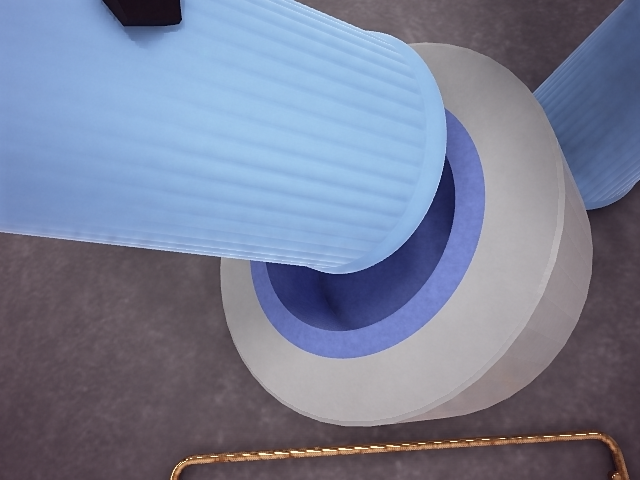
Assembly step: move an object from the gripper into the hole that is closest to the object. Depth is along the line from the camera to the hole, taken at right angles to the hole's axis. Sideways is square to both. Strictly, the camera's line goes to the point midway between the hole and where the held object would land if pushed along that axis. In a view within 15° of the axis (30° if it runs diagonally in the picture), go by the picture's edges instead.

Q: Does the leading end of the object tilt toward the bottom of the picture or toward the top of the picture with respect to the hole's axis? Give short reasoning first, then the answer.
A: Leading end at (338, 156)
50 mm back along its center line: (209, 123)
If it were straight, that would be at (222, 72)
The difference has a component of 50.7 px toward the bottom of the picture
At about 4.02 px/mm, that's 50.7 / 4.02 = 12.6 mm
Its back end leans asin(12.6 / 50) = 15° that way, so its leading end points toward the top of the picture
=> up
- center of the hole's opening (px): (344, 216)
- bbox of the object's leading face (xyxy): [264, 33, 447, 273]
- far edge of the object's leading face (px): (272, 120)
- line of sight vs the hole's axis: 41 degrees
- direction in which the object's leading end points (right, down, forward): [0.68, 0.02, 0.73]
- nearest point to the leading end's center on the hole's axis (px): (320, 203)
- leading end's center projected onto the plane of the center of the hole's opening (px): (361, 172)
